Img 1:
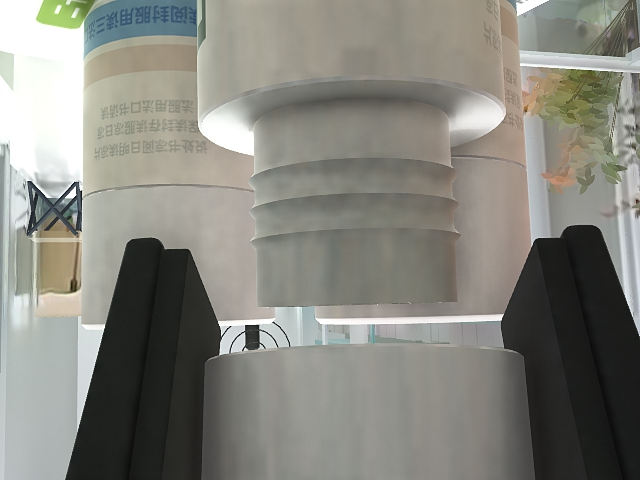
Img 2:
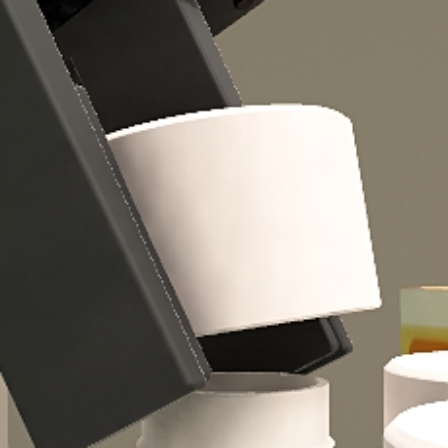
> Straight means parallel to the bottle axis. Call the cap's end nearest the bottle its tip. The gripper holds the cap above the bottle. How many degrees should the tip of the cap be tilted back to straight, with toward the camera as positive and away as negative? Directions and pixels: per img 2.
-4°
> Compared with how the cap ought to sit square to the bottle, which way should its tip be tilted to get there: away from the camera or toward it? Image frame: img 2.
Away from the camera
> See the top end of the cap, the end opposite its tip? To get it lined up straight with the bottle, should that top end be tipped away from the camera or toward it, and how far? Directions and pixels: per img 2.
Toward the camera, 4 degrees.
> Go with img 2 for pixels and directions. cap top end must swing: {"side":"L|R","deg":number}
{"side":"R","deg":9}
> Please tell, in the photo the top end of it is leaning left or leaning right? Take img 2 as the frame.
left
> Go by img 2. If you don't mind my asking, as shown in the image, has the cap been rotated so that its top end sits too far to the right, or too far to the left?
Its top end sits 9° too far to the left.
